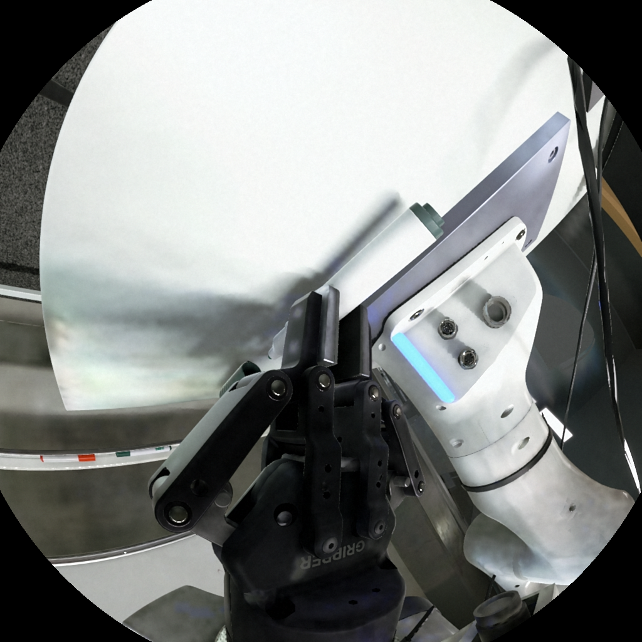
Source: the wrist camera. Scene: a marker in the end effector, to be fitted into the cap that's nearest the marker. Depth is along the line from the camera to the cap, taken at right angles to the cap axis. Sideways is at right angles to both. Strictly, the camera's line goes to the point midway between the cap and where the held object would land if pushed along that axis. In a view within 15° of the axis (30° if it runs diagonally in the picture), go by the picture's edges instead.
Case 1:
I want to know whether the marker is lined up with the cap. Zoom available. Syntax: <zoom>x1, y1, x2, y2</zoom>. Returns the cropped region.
<zoom>210, 330, 310, 430</zoom>
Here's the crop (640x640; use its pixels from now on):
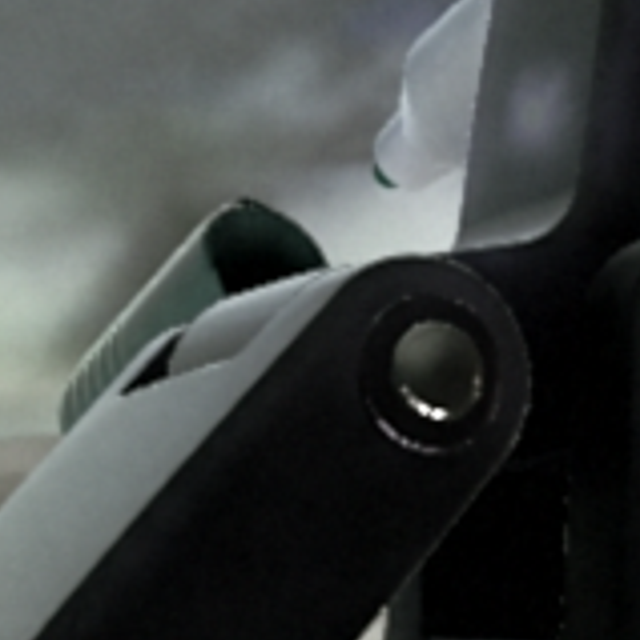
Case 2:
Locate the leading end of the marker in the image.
[383, 178]
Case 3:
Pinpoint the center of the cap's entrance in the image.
[271, 267]
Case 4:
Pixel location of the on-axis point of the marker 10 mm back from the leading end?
[436, 131]
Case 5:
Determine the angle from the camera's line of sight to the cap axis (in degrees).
44.2
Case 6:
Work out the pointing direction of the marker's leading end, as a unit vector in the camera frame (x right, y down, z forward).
[-0.64, 0.55, 0.53]
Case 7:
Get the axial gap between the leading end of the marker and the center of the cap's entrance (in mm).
23
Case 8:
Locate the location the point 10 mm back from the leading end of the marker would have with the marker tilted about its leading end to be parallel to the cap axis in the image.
[438, 123]
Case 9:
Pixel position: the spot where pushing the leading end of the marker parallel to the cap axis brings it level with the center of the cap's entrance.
[271, 290]
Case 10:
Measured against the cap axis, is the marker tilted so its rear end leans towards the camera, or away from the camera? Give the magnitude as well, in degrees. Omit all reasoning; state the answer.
5.9° towards
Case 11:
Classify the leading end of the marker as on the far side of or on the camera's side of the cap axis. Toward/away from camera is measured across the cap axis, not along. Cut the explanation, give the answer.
camera's side
